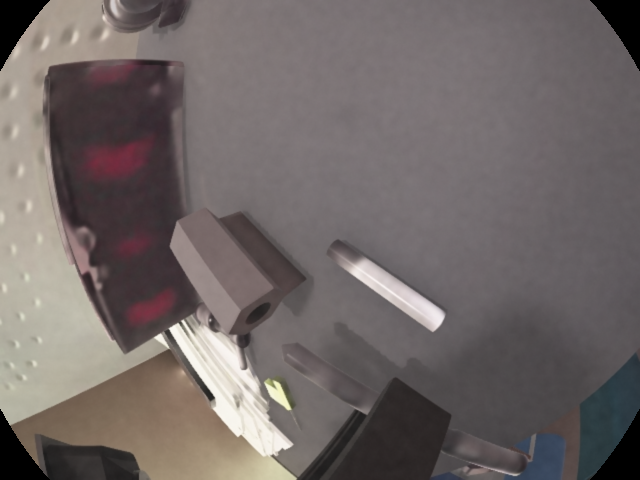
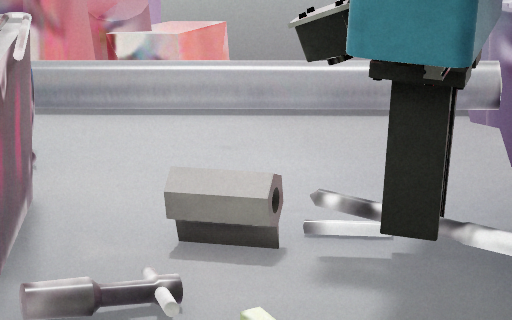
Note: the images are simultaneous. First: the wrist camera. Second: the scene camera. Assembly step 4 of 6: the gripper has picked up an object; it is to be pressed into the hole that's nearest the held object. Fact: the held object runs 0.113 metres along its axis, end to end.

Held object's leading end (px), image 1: (281, 345)
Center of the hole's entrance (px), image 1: (258, 313)
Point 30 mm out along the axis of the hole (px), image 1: (318, 378)
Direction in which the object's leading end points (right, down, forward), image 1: [-0.82, -0.51, 0.25]
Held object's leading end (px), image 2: (309, 195)
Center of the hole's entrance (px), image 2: (275, 200)
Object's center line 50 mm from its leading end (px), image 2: (424, 222)
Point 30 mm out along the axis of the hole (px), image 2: (344, 205)
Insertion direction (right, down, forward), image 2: [-0.96, -0.06, 0.28]
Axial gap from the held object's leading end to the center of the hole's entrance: 14 mm
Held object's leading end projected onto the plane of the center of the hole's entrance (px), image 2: (277, 193)
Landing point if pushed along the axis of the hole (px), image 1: (253, 313)
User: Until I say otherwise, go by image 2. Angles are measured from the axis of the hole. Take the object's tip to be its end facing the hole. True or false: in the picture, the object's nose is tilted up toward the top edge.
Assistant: True
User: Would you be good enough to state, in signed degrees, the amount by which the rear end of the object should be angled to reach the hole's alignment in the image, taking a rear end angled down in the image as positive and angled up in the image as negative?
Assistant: -10°
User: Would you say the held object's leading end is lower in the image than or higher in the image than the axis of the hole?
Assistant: Higher
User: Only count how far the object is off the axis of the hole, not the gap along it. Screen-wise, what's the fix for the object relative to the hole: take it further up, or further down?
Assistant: Take it further down on the screen.
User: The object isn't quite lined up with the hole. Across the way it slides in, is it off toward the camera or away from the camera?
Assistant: away
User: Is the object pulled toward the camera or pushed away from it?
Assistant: pushed
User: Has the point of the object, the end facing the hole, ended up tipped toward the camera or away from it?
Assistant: Toward the camera
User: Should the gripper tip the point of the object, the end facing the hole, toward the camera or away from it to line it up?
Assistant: Away from it
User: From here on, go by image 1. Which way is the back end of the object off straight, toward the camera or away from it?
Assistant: Away from the camera, by 2°.
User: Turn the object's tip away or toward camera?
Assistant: away
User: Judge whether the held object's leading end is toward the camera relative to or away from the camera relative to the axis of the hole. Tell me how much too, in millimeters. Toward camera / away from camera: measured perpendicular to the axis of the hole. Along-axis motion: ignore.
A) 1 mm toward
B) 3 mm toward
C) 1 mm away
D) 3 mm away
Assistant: B
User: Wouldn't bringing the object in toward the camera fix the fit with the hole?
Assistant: No
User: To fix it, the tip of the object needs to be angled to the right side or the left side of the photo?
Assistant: It needs to be angled to the right side.
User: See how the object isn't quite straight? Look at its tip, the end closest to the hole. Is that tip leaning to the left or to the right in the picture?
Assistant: Left
